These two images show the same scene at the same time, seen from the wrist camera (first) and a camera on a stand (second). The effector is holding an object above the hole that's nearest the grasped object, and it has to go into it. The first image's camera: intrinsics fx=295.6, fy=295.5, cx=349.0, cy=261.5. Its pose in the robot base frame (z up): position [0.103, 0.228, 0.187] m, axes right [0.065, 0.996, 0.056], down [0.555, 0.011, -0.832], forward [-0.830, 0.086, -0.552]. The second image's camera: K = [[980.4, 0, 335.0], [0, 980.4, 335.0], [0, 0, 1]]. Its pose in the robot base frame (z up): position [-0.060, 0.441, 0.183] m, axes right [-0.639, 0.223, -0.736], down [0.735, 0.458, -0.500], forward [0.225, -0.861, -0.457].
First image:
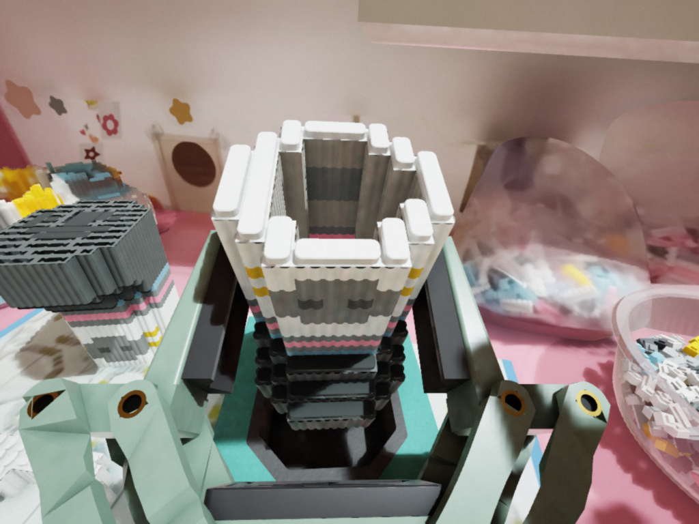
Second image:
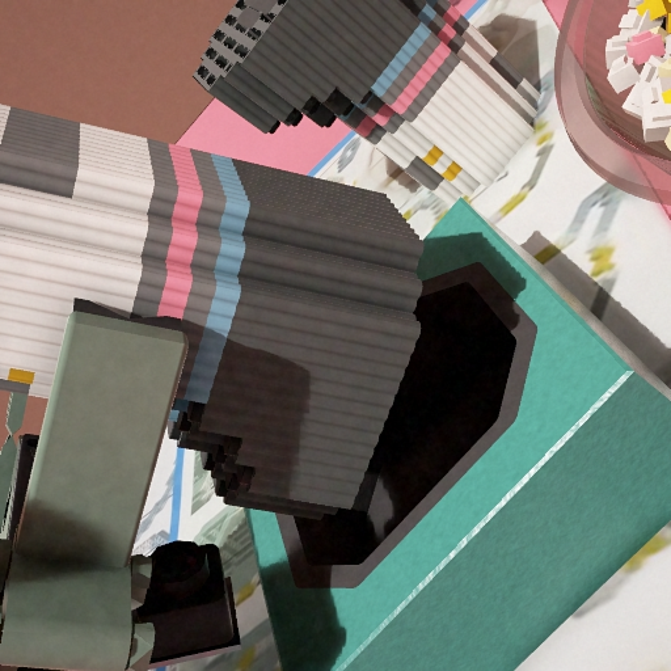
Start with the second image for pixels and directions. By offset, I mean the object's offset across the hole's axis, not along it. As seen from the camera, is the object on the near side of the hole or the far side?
near
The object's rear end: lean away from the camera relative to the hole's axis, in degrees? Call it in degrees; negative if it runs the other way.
+7
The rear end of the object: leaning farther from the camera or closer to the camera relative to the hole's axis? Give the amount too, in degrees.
farther, 7°
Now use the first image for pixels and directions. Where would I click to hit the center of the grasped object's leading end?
[330, 345]
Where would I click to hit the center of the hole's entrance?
[328, 385]
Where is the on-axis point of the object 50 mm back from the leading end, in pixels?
[332, 304]
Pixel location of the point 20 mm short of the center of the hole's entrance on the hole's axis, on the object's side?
[329, 361]
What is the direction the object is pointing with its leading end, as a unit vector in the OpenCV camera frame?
[-0.07, 0.56, 0.83]
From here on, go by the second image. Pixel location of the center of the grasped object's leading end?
[352, 356]
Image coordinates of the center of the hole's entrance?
[390, 420]
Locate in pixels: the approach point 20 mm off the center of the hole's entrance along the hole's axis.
[334, 384]
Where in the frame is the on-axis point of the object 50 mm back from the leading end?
[157, 319]
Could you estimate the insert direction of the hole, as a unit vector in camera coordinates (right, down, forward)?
[0.74, 0.50, 0.46]
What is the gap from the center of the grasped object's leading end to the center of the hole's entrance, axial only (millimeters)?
22 mm
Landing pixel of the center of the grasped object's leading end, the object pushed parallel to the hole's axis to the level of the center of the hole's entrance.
[412, 397]
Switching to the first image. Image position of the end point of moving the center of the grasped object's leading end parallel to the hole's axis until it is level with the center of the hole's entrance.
[329, 371]
